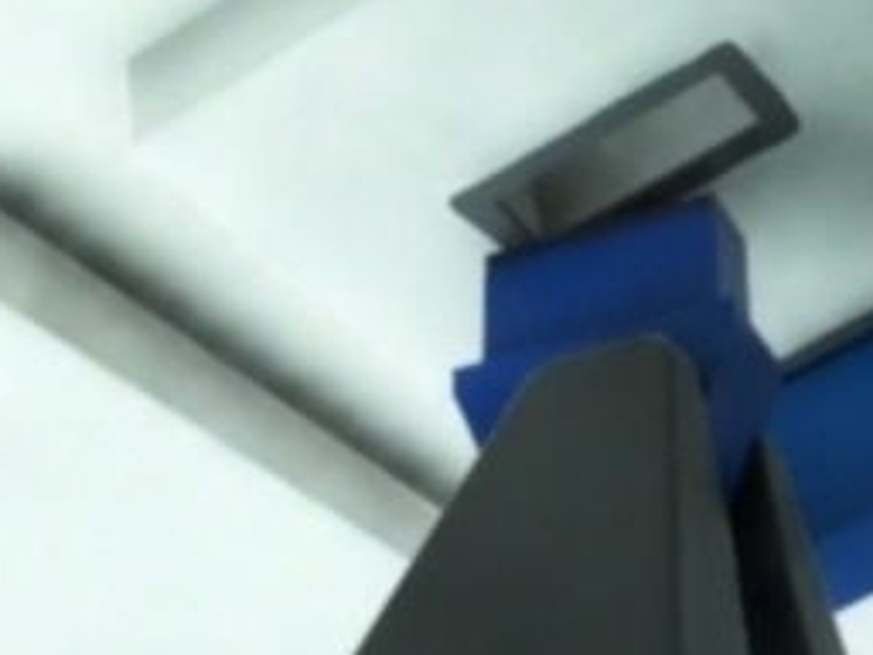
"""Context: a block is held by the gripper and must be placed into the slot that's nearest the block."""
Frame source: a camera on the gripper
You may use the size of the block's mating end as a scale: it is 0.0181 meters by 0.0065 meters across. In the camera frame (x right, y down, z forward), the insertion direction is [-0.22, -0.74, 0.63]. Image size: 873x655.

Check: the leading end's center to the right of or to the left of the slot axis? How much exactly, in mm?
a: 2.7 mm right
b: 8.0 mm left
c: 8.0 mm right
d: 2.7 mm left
d
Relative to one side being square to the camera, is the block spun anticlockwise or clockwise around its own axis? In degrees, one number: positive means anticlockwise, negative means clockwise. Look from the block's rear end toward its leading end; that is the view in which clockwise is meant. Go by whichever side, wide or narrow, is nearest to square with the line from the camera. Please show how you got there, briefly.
Across its leading end, its midline runs from [504, 278] to [729, 216]
Square to the camera, that would run from [491, 249] to [738, 246]
So it's rolled about 24° anticlockwise
Final answer: 24
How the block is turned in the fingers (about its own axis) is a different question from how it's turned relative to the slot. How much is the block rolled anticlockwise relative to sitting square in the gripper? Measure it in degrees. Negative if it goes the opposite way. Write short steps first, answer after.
Across its leading end, its midline runs from [504, 278] to [729, 216]
Square in the fingers, that would run from [510, 283] to [724, 210]
So it's rolled about 5° clockwise
Final answer: -5
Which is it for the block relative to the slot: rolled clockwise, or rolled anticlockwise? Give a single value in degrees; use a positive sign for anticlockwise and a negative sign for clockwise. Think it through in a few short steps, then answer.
Across its leading end, its midline runs from [504, 278] to [729, 216]
Matched to the slot, that would run from [510, 284] to [724, 209]
So it's rolled about 6° clockwise
Final answer: -6
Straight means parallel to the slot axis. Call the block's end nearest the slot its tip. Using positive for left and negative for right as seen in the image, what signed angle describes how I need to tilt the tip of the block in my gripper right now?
12°
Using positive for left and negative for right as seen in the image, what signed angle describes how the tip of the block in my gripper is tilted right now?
-12°
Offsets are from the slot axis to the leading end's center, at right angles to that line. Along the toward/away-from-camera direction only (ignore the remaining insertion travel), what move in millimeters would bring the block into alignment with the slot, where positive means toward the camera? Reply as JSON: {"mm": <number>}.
{"mm": 4.8}
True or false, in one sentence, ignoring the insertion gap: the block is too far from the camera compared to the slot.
True, it is too far from the camera.
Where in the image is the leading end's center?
[614, 247]
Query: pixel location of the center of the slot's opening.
[629, 164]
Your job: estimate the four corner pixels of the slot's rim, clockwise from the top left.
[491, 201], [718, 70], [766, 126], [545, 250]
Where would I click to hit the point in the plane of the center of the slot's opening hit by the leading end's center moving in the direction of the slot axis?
[605, 215]
